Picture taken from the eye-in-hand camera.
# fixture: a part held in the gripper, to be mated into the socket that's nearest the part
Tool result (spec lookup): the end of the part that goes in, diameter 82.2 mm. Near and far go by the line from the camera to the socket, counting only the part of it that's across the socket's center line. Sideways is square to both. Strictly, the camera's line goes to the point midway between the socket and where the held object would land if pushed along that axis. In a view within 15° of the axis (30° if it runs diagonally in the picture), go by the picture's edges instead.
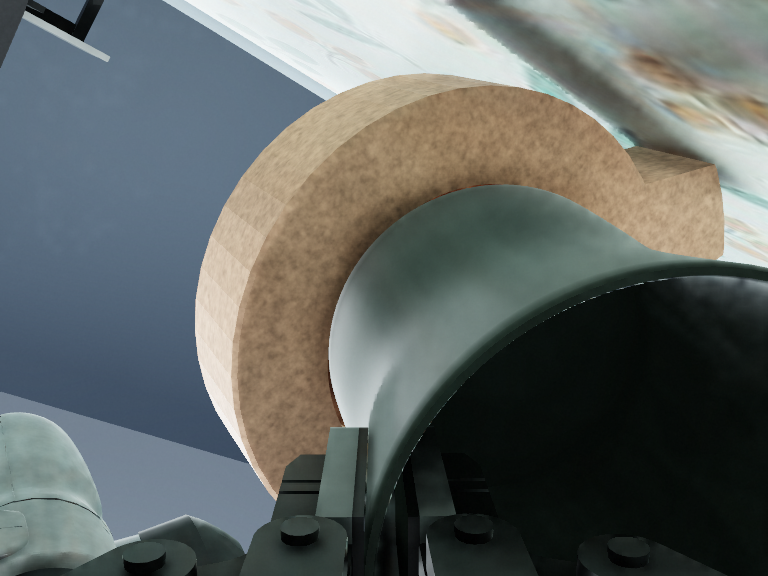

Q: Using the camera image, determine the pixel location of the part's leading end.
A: (490,344)

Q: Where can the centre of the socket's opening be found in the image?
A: (473,339)

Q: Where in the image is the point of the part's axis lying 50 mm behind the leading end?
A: (558,428)

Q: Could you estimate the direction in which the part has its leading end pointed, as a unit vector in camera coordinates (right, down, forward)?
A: [-0.15, -0.27, 0.95]

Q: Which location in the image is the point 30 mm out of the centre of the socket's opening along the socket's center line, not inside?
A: (539,383)

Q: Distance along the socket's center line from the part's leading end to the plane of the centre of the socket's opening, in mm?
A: 13.9 mm

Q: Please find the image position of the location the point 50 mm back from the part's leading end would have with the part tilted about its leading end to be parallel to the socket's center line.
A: (624,432)

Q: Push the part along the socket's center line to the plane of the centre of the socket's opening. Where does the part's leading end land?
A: (461,326)

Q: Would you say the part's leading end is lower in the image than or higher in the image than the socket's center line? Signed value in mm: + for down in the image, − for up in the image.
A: -1.2

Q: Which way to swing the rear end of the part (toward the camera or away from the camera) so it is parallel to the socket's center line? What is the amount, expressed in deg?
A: Away, 16°

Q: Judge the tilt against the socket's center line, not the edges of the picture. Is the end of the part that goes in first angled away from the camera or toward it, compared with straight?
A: away

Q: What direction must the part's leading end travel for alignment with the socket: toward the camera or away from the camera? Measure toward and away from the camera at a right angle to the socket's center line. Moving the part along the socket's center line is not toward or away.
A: Away
